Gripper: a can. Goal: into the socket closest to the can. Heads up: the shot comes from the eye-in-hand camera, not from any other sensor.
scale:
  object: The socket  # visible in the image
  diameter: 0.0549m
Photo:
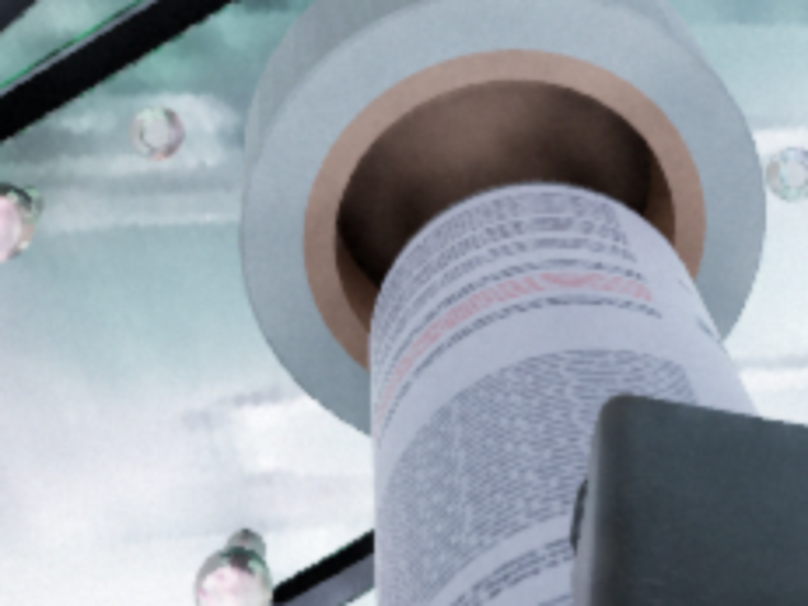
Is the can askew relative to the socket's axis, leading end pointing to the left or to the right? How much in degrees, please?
0°
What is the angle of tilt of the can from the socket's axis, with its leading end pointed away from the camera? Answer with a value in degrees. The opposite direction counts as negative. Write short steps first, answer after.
Leading end at [533, 331]
30 mm back along its center line: [554, 416]
If it were straight, that would be at [560, 436]
The difference has a component of 20.5 px nearer to the camera
At about 5.87 px/mm, that's 20.5 / 5.87 = 3.5 mm
Its back end leans asin(3.5 / 30) = 7° that way, so its leading end points further from the camera
Answer: 7
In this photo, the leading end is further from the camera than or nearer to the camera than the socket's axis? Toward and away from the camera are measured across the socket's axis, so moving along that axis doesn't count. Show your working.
Leading end at [533, 331], socket at [505, 238]
Gap along the axis ≈ 3.4 mm
Pushed straight in, it lands at [530, 320]
Its miss has a component of 85.6 px further from the camera
Scale that way ≈ 5.45 px/mm
Offset = 85.6 / 5.45 = 15.7 mm
Answer: further
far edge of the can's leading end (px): [569, 472]
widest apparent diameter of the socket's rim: 342 px
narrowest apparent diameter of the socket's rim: 303 px
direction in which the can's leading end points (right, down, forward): [-0.04, -0.24, 0.97]
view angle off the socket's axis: 28°
